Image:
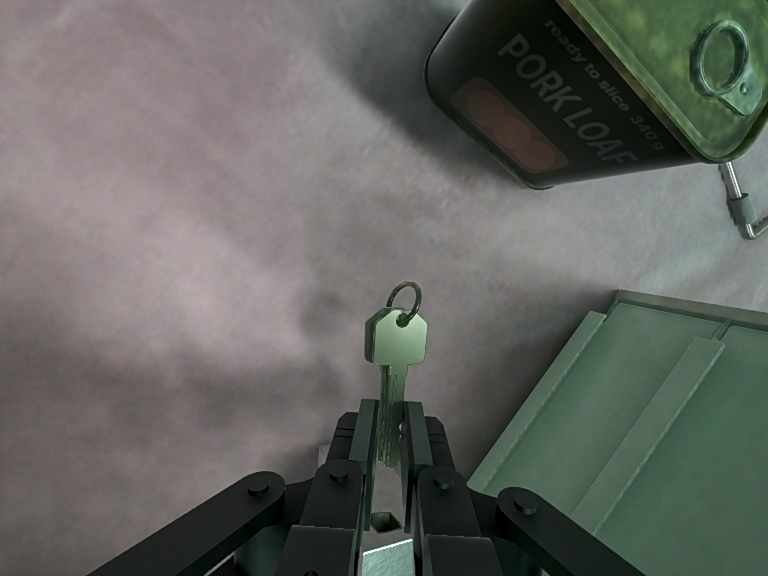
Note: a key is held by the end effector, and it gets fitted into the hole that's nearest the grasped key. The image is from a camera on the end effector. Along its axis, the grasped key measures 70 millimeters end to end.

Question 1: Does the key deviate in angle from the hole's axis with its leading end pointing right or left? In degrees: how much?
right, 1°
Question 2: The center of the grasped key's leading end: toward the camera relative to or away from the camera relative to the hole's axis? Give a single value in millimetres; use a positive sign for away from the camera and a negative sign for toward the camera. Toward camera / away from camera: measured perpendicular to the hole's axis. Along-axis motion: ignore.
4.6
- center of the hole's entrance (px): (383, 521)
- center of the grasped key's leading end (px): (386, 464)
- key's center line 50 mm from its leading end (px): (395, 335)
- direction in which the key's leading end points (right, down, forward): [-0.06, 0.99, 0.12]
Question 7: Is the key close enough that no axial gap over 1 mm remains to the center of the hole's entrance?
no
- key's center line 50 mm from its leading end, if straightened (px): (398, 335)
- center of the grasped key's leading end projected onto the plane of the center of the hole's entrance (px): (382, 512)
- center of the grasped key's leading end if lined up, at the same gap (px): (387, 472)
